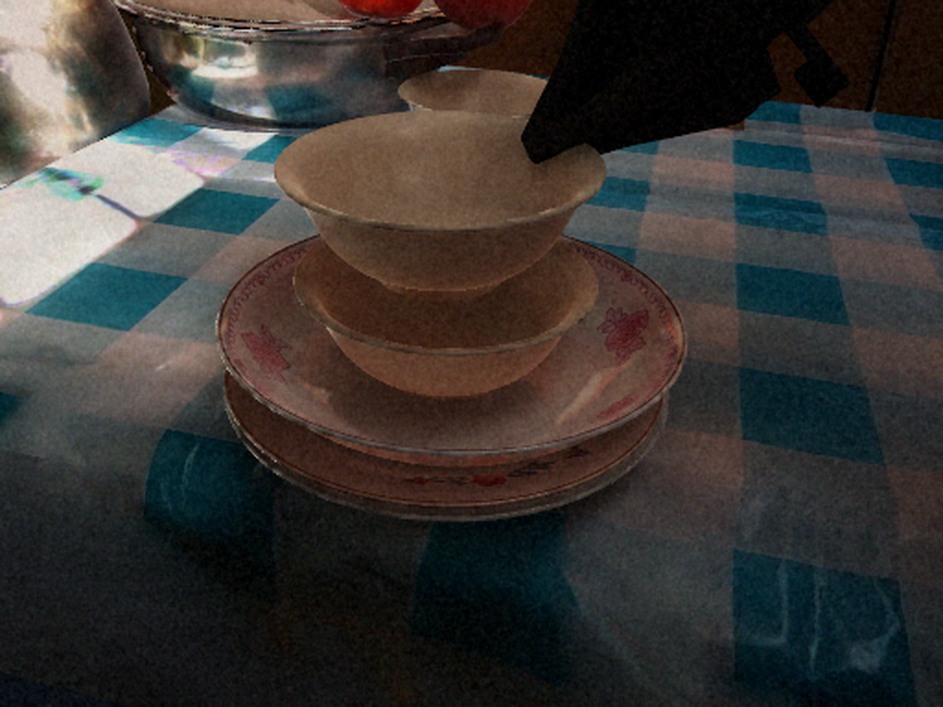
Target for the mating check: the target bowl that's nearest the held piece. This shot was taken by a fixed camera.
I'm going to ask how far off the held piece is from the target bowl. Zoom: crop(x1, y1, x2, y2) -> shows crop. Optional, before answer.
crop(150, 0, 660, 510)
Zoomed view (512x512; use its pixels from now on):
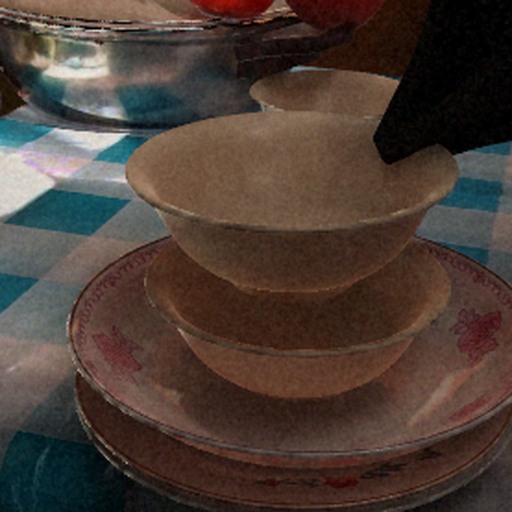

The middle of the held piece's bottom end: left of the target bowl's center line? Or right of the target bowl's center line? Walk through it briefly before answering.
Leading end at [293, 271], target bowl at [300, 274]
Gap along the axis ≈ 2.9 mm
Pushed straight in, it lands at [293, 278]
Its miss has a component of 6.8 px left
Scale that way ≈ 2.64 px/mm
Offset = 6.8 / 2.64 = 2.6 mm
Final answer: Left

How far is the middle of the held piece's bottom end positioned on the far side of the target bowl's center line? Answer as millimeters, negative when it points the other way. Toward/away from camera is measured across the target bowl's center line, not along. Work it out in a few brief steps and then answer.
Leading end at [293, 271], target bowl at [300, 274]
Gap along the axis ≈ 2.9 mm
Pushed straight in, it lands at [293, 278]
Its miss has a component of 4.5 px towards the camera
Scale that way ≈ 1.22 px/mm
Offset = 4.5 / 1.22 = 3.7 mm
Final answer: -3.7

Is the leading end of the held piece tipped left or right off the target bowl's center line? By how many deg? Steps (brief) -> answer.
Leading end at [293, 271]
30 mm back along its center line: [293, 196]
If it were straight, that would be at [295, 196]
The difference has a component of 2.0 px left
At about 2.8 px/mm, that's 2.0 / 2.8 = 0.7 mm
Its back end leans asin(0.7 / 30) = 1° that way, so its leading end points right
Final answer: Right, 1°

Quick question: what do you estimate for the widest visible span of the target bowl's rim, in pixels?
281 px

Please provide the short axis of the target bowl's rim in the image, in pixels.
132 px

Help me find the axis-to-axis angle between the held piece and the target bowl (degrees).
1°
